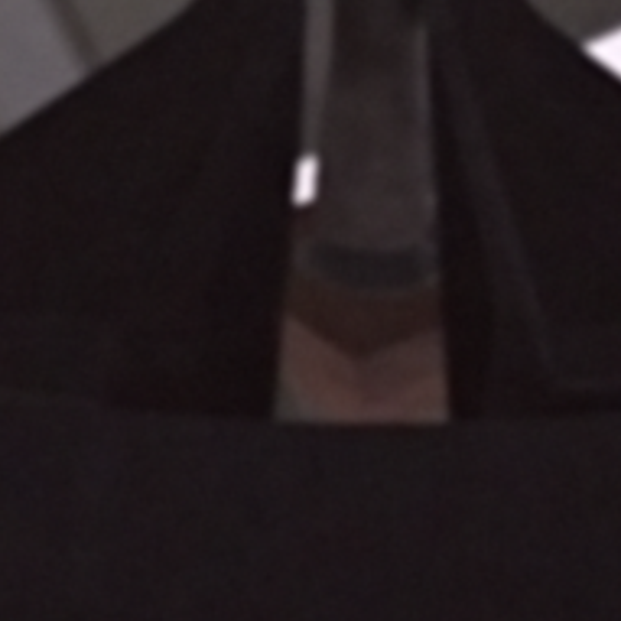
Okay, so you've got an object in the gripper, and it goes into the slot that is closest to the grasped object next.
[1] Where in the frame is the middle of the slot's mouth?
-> (369, 262)

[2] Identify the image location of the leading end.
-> (371, 245)

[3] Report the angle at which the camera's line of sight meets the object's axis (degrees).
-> 31

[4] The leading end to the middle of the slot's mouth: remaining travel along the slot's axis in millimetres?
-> 12.5 mm

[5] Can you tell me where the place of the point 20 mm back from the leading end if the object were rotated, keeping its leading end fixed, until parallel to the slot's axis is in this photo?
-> (365, 185)

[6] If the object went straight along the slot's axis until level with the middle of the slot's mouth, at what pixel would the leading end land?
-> (374, 277)

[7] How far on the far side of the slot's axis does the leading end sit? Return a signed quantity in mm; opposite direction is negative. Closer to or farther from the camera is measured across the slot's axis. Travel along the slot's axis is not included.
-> -2.9

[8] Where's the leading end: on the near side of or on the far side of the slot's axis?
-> near side

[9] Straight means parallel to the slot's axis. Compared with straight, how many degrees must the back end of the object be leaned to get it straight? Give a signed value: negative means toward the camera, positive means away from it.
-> -5°

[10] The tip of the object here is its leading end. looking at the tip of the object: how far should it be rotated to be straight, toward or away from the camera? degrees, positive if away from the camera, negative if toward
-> +5°

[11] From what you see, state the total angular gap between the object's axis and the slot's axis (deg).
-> 5
